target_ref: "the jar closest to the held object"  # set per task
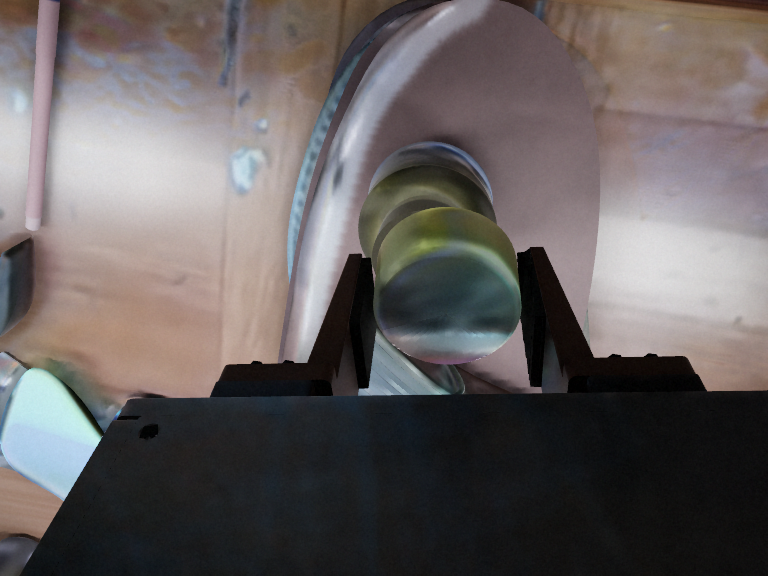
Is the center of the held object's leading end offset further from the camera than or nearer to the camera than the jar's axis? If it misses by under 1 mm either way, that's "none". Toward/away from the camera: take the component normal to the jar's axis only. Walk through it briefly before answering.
Leading end at (446, 269), jar at (424, 260)
Gap along the axis ≈ 15.8 mm
Pushed straight on, it lands at (446, 252)
Its miss has a component of 8.5 px nearer to the camera
Scale that way ≈ 2.58 px/mm
Offset = 8.5 / 2.58 = 3.3 mm
=> nearer
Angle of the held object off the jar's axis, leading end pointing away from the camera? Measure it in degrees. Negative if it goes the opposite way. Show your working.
If it were straight, the held object would be seen about 23° from end-on
It's seen about 37° from end-on
Its rear end leans 37 - 23 = 14° further from the camera, so its leading end points nearer to the camera
=> -14
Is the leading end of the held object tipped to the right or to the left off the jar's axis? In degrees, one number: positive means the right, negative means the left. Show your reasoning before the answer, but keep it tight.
Leading end at (446, 269)
20 mm back along its center line: (447, 307)
If it were straight, that would be at (446, 294)
The difference has a component of 1.2 px to the right
At about 3.26 px/mm, that's 1.2 / 3.26 = 0.4 mm
Its rear end leans asin(0.4 / 20) = 1° that way, so its leading end points to the left
=> -1
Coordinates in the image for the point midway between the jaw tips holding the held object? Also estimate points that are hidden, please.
(445, 286)
